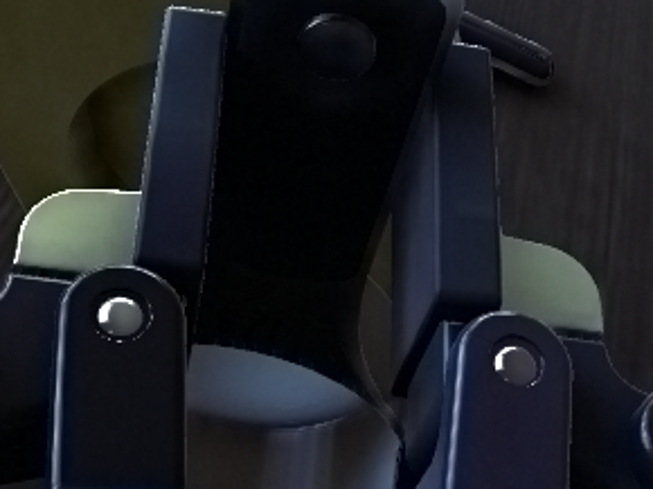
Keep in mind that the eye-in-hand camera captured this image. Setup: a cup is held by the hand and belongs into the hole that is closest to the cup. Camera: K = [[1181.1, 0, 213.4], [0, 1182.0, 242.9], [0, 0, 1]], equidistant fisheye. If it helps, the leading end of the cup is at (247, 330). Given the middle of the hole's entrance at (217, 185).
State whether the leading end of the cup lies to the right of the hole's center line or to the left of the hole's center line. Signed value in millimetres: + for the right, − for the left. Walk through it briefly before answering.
Leading end at (247, 330), hole at (217, 185)
Gap along the axis ≈ 33.6 mm
Pushed straight in, it lands at (279, 200)
Its miss has a component of 63.7 px to the right
Scale that way ≈ 5.06 px/mm
Offset = 63.7 / 5.06 = 12.6 mm
Answer: 12.6

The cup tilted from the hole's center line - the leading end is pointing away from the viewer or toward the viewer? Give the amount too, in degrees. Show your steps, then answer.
If it were straight, the cup would be seen about 52° from end-on
It's seen about 52° from end-on
Its rear end leans 52 - 52 = 0°
Answer: 0 degrees

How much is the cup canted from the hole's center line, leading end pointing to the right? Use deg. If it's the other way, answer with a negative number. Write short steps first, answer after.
Leading end at (247, 330)
20 mm back along its center line: (229, 422)
If it were straight, that would be at (224, 421)
The difference has a component of 5.2 px to the right
At about 5.94 px/mm, that's 5.2 / 5.94 = 0.9 mm
Its rear end leans asin(0.9 / 20) = 3° that way, so its leading end points to the left
Answer: -3

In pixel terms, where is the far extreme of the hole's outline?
(193, 285)

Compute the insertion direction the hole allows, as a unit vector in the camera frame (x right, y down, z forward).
[0.21, -0.71, 0.67]

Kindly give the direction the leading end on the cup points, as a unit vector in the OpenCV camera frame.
[0.17, -0.73, 0.67]

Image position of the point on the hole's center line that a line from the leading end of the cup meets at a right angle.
(179, 313)
